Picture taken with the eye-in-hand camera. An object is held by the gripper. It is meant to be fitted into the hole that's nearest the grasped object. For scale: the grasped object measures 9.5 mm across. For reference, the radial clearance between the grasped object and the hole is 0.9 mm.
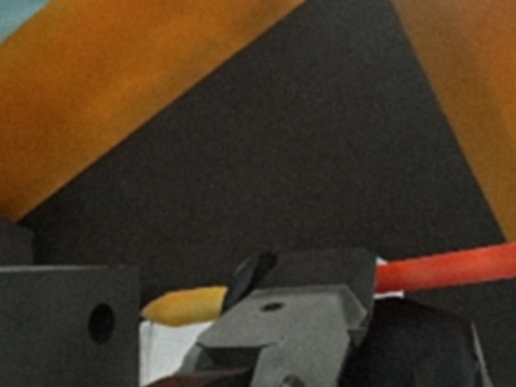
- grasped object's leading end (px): [140, 314]
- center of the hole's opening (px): [102, 324]
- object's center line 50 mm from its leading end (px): [304, 290]
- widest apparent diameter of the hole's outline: 42 px
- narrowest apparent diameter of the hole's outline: 26 px
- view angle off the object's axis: 53°
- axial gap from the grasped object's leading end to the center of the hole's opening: 5.9 mm
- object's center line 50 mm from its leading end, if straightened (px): [310, 324]
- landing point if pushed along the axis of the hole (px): [123, 313]
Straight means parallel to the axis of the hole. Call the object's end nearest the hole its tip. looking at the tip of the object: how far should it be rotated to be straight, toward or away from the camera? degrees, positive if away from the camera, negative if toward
-3°
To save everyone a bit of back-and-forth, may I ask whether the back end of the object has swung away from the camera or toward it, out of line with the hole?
Toward
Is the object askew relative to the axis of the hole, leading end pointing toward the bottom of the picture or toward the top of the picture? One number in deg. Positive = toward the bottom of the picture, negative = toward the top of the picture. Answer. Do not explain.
9
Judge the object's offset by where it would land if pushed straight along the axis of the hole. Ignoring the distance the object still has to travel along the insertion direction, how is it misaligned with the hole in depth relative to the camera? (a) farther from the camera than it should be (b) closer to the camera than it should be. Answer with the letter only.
a
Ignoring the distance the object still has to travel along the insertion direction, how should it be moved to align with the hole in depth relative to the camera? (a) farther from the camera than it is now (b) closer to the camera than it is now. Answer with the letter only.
b
